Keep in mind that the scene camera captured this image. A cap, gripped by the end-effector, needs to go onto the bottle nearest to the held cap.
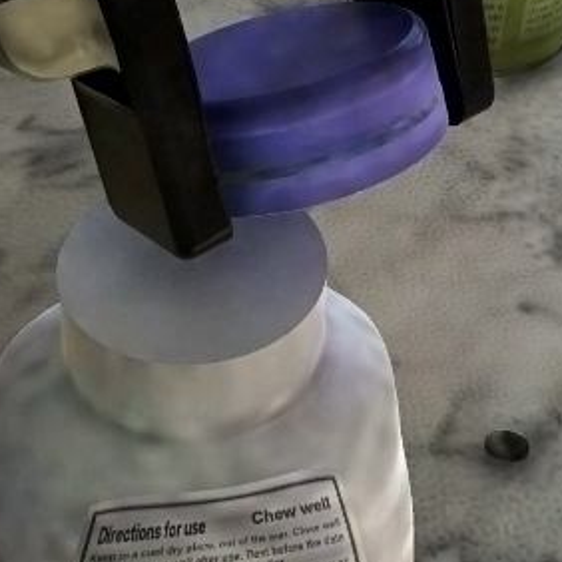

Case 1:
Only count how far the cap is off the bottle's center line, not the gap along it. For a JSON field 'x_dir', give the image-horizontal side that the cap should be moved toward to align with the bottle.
left
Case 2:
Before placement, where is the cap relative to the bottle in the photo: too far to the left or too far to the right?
It's too far to the right.
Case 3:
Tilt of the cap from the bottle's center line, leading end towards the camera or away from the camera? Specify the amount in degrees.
towards, 21°
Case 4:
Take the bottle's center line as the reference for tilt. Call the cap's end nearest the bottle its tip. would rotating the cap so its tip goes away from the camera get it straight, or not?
yes
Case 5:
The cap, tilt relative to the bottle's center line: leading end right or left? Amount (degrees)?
right, 16°
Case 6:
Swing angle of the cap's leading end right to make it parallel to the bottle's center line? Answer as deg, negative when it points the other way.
-16
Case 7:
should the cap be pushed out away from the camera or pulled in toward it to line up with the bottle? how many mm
pulled in toward the camera, 9.7 mm
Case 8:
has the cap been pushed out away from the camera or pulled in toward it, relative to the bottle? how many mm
pushed out away from the camera, 9.7 mm
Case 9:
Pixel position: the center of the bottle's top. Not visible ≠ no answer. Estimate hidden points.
(195, 260)
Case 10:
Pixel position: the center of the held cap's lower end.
(307, 149)
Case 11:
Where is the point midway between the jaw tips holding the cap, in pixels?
(316, 168)
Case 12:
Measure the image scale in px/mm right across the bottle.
7.7
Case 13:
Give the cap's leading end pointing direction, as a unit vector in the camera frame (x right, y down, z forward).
[0.17, 0.91, 0.37]
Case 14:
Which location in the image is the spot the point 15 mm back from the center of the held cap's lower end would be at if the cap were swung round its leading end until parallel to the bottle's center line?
(312, 64)
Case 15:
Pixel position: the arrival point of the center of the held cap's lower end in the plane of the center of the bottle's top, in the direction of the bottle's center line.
(303, 209)
